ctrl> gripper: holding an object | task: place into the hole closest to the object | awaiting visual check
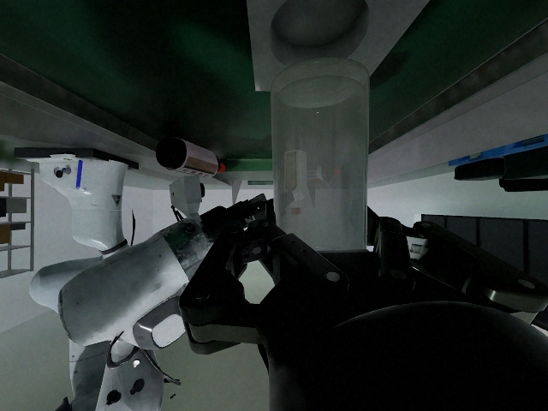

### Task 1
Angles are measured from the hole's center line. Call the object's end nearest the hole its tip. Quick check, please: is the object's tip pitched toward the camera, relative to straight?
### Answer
Yes
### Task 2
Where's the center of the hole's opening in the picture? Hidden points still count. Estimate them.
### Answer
[316, 37]
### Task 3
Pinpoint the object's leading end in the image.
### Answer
[316, 83]
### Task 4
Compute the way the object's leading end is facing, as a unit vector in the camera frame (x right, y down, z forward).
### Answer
[-0.03, -0.99, -0.11]
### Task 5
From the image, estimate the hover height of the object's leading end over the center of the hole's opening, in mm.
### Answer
31.6 mm
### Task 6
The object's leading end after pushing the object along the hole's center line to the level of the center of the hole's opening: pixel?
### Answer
[316, 38]
